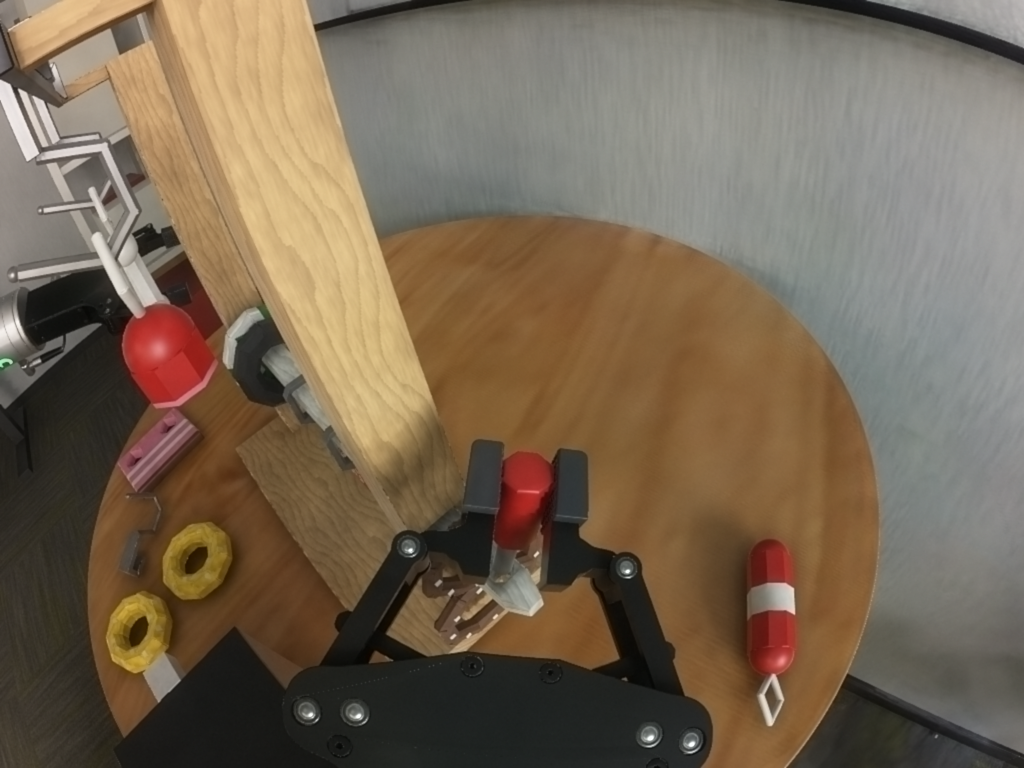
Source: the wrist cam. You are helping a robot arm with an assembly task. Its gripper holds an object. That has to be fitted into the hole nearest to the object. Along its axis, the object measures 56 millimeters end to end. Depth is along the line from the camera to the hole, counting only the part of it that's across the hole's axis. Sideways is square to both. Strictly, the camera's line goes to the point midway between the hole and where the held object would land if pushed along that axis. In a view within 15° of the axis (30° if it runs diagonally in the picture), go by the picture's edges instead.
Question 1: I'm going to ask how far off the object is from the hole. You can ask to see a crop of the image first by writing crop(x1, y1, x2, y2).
crop(440, 500, 540, 600)
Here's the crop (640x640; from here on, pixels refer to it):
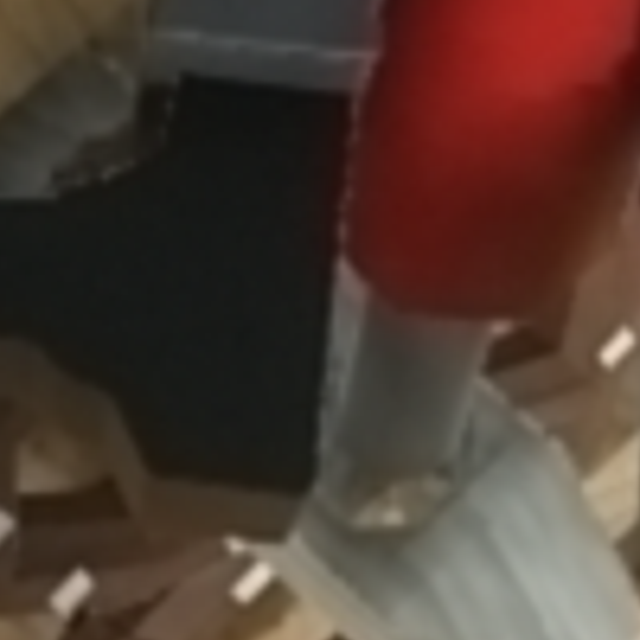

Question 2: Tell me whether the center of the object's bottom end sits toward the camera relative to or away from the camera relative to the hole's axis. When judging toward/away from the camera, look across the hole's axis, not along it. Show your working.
Lower end at (386, 460), hole at (381, 452)
Gap along the axis ≈ 1.3 mm
Pushed straight in, it lands at (390, 470)
Its miss has a component of 20.4 px toward the camera
Scale that way ≈ 17.27 px/mm
Offset = 20.4 / 17.27 = 1.2 mm
So: Toward

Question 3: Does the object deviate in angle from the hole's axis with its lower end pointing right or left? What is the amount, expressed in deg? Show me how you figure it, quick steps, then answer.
Lower end at (386, 460)
30 mm back along its center line: (469, 163)
If it were straight, that would be at (273, 176)
The difference has a component of 186.7 px right
At about 23.05 px/mm, that's 186.7 / 23.05 = 8.1 mm
Its top leans asin(8.1 / 30) = 16° that way, so its lower end points left
So: 16° left

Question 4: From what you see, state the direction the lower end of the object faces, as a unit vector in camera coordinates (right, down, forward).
[-0.14, 0.72, 0.68]
